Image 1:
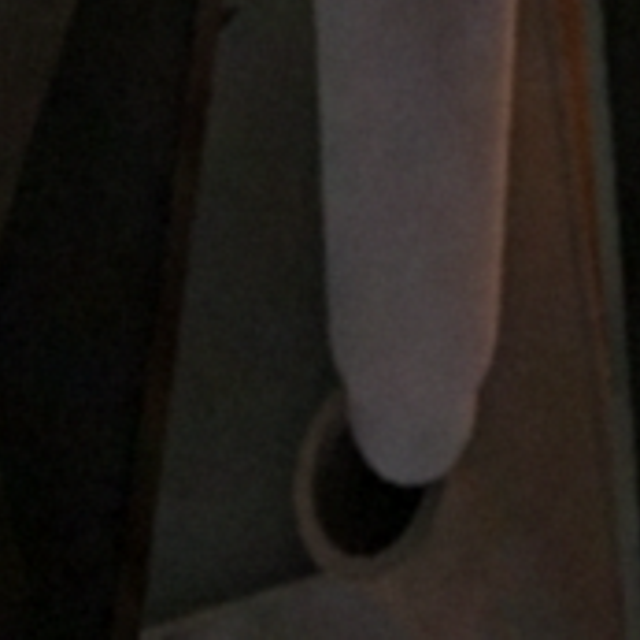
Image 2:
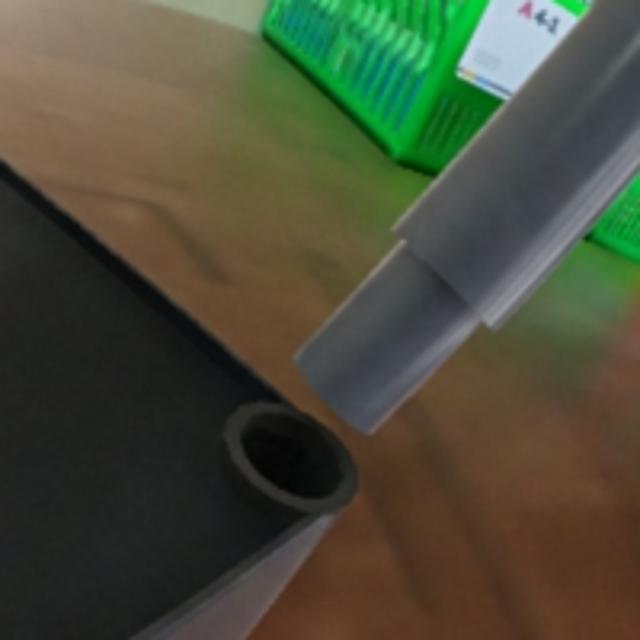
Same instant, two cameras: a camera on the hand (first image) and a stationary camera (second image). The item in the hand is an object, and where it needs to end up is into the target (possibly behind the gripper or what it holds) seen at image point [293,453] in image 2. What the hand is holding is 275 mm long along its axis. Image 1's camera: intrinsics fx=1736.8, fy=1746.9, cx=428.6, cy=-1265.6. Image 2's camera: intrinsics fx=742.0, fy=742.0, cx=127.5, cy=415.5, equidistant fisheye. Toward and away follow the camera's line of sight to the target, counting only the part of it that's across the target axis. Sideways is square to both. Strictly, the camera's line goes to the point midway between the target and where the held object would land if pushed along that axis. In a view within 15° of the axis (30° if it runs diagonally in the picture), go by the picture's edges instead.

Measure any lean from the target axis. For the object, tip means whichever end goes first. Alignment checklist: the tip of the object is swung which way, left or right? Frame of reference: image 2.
left
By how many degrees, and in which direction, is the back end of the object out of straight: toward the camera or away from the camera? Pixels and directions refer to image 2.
19°, away from the camera
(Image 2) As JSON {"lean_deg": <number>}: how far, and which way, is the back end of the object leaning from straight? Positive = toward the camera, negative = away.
{"lean_deg": -19}
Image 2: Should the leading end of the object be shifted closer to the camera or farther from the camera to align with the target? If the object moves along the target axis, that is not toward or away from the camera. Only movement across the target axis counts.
closer
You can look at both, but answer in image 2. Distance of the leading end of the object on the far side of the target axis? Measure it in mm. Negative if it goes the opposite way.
7
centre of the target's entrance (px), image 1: (371, 468)
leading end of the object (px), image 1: (412, 399)
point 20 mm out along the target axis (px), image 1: (293, 362)
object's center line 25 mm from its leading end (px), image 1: (413, 280)
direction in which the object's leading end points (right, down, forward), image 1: [-0.01, 0.89, 0.47]
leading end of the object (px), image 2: (333, 393)
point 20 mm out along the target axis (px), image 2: (380, 312)
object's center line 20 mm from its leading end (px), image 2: (455, 266)
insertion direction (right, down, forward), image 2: [-0.30, 0.71, 0.64]
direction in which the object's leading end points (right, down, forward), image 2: [-0.61, 0.68, 0.41]
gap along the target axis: 5 mm
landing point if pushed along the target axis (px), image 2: (313, 425)
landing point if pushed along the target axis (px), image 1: (431, 427)
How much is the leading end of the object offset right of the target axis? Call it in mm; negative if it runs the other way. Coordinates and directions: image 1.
6
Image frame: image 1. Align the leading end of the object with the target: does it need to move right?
no
